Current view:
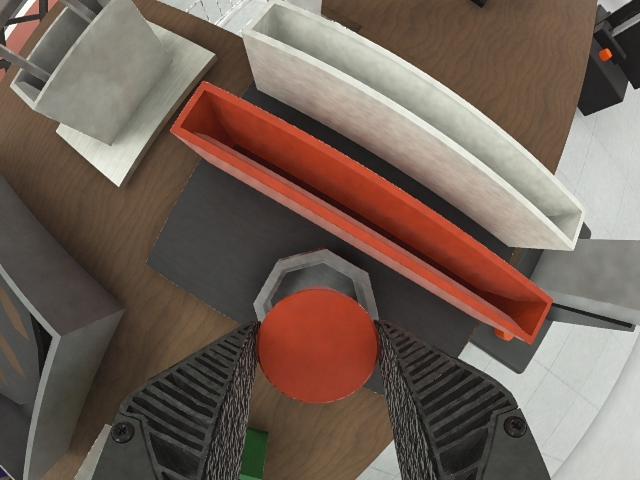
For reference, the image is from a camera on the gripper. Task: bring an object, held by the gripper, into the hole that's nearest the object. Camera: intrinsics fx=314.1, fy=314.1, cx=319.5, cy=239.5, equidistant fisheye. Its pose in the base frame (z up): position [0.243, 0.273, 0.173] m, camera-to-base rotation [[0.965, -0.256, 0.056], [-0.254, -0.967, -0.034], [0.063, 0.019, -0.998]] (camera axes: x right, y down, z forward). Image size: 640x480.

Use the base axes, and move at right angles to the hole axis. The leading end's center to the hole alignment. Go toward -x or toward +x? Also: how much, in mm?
0.7 mm +x
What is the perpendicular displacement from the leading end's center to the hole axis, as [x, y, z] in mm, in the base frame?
[0.7, 1.9, 0.0]
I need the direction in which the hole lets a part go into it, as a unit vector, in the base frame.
[0.00, 0.00, -1.00]
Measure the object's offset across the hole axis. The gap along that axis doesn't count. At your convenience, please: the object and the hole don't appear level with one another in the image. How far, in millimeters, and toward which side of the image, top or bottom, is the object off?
Toward the bottom, 2.0 mm
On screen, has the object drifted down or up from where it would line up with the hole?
Down
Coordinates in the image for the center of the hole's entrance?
(316, 312)
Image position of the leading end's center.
(317, 322)
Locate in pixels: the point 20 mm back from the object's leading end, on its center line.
(317, 337)
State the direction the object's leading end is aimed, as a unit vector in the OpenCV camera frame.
[-0.01, -0.02, 1.00]
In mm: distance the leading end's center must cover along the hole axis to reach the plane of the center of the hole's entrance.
Hard to tell from nearly end-on: probably 6 to 21 mm. A look from the side would settle it.
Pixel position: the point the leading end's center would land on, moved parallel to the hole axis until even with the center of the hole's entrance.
(316, 316)
